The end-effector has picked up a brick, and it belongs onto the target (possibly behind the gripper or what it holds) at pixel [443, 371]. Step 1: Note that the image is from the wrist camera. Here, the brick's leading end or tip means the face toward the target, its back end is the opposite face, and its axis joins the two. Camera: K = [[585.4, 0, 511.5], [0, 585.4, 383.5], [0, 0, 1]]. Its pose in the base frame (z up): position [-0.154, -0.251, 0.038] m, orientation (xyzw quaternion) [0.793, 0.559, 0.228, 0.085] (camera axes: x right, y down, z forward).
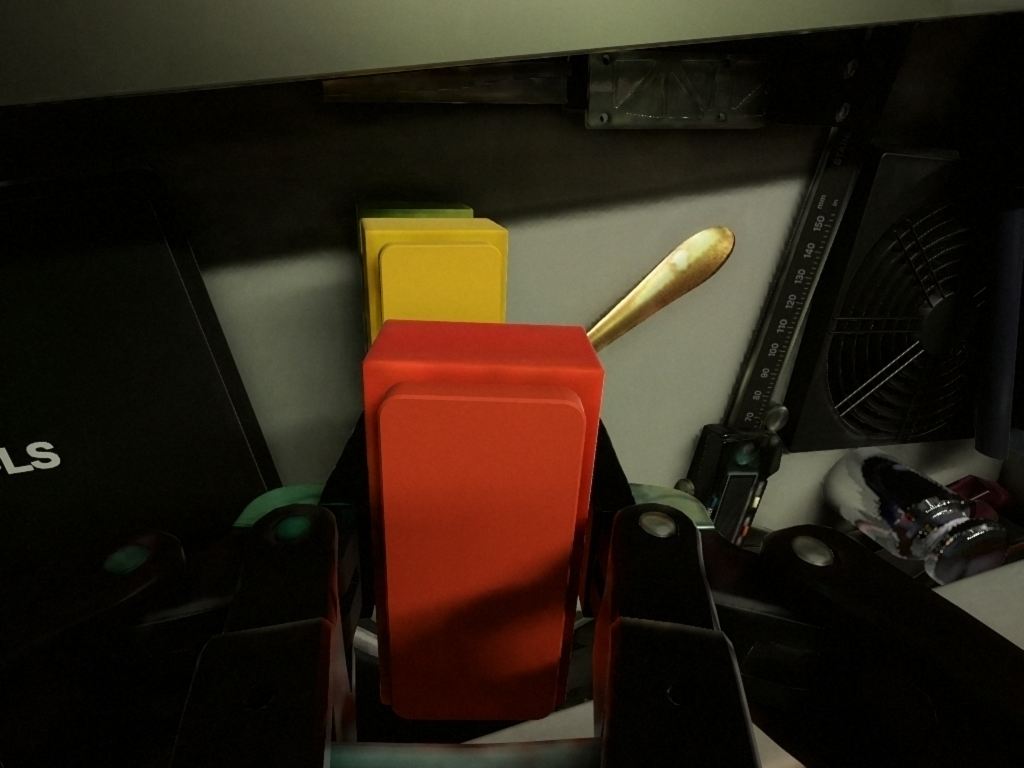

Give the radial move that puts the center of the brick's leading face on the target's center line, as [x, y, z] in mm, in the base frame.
[-7.5, 2.2, 0.0]
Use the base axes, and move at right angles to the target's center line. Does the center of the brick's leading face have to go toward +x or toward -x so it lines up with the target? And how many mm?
-x, 7.5 mm
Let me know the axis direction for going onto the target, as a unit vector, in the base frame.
[0.00, 0.00, -1.00]
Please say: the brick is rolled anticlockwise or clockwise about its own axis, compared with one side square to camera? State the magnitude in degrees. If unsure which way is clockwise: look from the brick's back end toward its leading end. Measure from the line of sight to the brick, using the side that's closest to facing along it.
0 degrees
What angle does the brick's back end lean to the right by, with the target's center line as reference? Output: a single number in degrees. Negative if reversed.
-13
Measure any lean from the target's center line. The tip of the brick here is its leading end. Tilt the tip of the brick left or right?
Left
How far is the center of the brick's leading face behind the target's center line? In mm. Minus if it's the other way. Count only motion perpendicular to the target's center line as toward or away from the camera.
7.4
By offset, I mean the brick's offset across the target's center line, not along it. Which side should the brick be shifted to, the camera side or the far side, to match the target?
The camera side, 7.4 mm.
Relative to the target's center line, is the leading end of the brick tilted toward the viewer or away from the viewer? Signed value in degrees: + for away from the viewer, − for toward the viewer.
5
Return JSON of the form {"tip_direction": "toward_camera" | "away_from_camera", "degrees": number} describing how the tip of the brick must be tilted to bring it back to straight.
{"tip_direction": "toward_camera", "degrees": 5}
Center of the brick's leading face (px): [480, 489]
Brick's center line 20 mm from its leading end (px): [477, 564]
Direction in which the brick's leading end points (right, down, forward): [-0.03, -0.40, 0.92]
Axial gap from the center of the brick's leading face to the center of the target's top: 38.6 mm
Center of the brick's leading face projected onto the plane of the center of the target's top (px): [445, 401]
